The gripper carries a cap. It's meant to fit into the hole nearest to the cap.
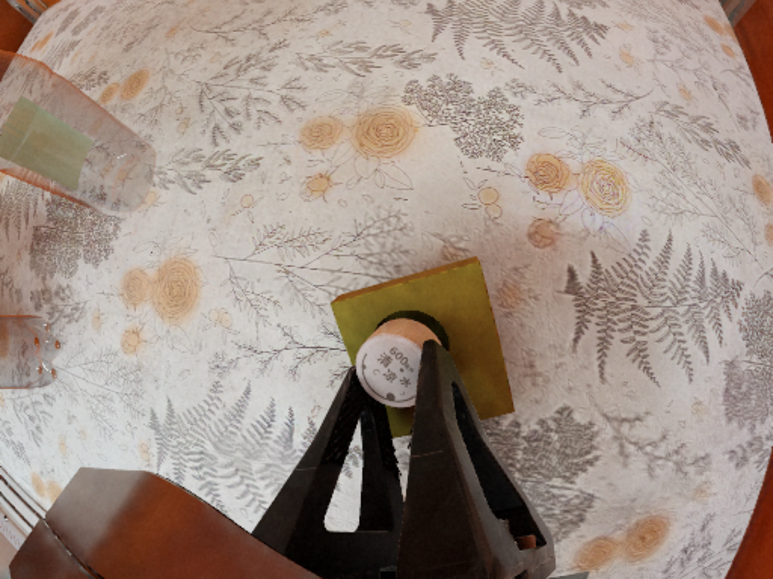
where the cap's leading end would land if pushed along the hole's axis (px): (407, 351)
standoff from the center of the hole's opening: 0.39 cm
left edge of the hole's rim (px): (371, 338)

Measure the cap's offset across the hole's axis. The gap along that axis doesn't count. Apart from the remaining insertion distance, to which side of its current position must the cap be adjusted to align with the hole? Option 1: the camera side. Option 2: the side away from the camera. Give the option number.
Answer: 1

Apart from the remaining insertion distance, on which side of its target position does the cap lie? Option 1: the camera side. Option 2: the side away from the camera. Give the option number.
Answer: 2
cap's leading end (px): (406, 355)
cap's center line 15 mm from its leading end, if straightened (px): (402, 372)
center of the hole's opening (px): (410, 347)
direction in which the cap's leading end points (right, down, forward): [0.36, -0.24, 0.90]
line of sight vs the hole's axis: 22 degrees

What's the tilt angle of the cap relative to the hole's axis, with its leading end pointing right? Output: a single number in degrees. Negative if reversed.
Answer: 12

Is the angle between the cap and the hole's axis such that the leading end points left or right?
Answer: right
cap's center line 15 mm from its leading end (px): (392, 372)
